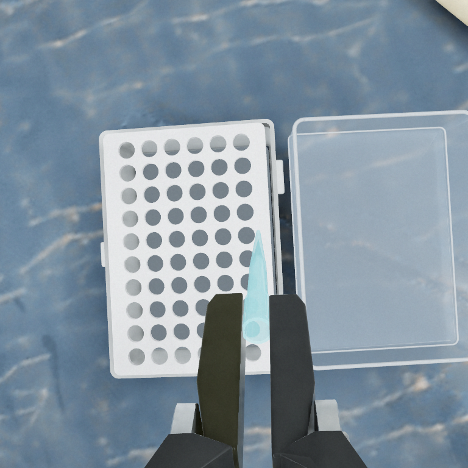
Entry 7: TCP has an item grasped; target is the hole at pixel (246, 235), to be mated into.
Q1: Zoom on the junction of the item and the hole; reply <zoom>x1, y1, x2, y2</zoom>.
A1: <zoom>210, 180, 310, 280</zoom>
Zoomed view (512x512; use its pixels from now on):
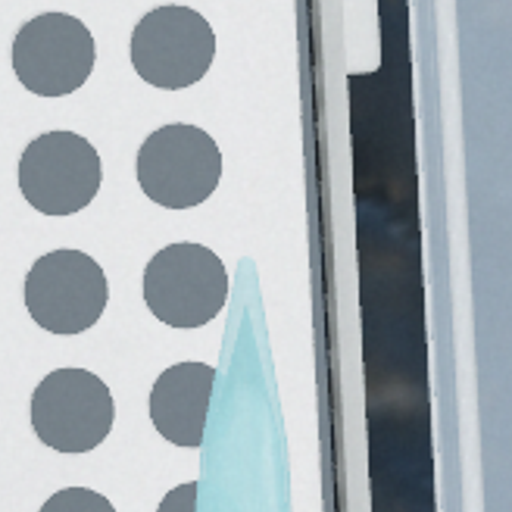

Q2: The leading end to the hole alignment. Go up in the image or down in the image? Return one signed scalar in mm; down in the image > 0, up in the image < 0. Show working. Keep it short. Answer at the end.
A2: Leading end at [246, 265], hole at [184, 285]
Gap along the axis ≈ 13.4 mm
Pushed straight in, it lands at [251, 267]
Its miss has a component of 17.2 px up in the image
Scale that way ≈ 11.43 px/mm
Offset = 17.2 / 11.43 = 1.5 mm
So: 1.5

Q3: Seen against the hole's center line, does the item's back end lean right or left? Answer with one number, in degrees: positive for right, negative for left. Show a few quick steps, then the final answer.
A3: Leading end at [246, 265]
30 mm back along its center line: [244, 439]
If it were straight, that would be at [231, 257]
The difference has a component of 11.0 px right
At about 14.21 px/mm, that's 11.0 / 14.21 = 0.8 mm
Its back end leans asin(0.8 / 30) = 2° that way, so its leading end points left
So: 2

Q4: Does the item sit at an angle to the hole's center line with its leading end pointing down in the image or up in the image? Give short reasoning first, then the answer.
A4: Leading end at [246, 265]
30 mm back along its center line: [244, 439]
If it were straight, that would be at [231, 257]
The difference has a component of 183.3 px down in the image
At about 14.21 px/mm, that's 183.3 / 14.21 = 12.9 mm
Its back end leans asin(12.9 / 30) = 25° that way, so its leading end points up in the image
So: up

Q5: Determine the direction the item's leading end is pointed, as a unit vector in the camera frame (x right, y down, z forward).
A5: [0.05, -0.42, 0.91]

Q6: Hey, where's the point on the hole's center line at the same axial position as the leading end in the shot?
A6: [174, 283]
